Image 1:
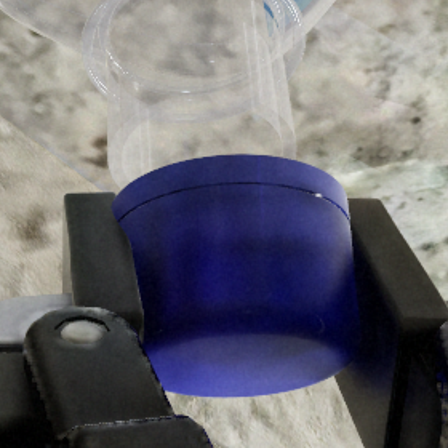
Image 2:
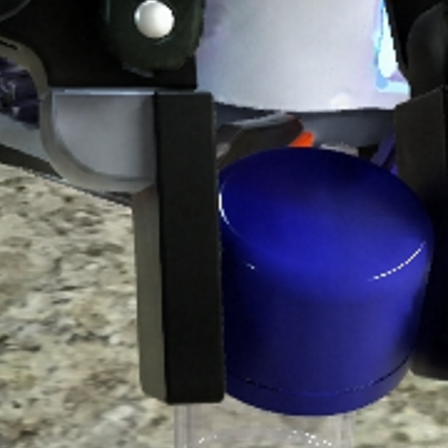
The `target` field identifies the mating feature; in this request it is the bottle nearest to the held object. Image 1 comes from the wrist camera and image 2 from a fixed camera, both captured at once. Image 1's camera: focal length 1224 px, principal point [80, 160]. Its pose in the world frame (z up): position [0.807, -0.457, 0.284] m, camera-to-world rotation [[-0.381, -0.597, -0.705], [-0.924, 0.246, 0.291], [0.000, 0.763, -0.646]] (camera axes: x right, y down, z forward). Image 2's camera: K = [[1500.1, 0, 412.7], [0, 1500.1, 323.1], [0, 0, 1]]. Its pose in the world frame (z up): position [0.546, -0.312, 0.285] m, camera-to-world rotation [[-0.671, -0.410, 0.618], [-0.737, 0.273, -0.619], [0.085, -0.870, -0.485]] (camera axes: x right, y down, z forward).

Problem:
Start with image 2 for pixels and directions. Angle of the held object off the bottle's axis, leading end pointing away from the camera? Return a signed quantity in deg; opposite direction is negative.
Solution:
+12
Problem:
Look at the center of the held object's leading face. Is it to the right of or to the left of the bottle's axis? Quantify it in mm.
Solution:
4 mm right
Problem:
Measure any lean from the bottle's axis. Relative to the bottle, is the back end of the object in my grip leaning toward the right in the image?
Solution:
Yes
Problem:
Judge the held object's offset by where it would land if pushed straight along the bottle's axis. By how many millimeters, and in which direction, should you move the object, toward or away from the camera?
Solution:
2 mm away from the camera
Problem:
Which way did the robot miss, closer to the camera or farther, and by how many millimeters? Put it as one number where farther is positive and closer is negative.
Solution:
-2 mm
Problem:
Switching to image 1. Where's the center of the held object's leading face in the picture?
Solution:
[227, 208]
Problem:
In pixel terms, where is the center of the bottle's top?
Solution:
[201, 157]
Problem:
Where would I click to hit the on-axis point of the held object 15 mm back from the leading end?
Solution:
[234, 314]
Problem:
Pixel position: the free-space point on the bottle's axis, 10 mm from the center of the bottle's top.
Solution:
[206, 216]
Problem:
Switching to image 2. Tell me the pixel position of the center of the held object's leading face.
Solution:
[298, 336]
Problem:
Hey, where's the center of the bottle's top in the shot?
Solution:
[267, 365]
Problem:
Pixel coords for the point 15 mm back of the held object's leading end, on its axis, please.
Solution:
[311, 249]
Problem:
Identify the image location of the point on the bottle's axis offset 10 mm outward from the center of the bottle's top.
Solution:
[270, 302]
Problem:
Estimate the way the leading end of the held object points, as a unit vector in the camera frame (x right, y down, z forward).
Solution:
[-0.16, 0.75, 0.64]
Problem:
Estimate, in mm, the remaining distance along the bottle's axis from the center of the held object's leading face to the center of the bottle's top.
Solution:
6 mm
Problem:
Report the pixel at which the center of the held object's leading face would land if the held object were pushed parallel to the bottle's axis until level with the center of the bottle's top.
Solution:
[296, 375]
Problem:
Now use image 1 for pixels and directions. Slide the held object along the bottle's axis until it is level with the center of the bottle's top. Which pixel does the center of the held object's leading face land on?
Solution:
[223, 173]
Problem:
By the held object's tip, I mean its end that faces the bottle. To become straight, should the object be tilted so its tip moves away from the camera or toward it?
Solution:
It should be tilted so its tip moves away from the camera.
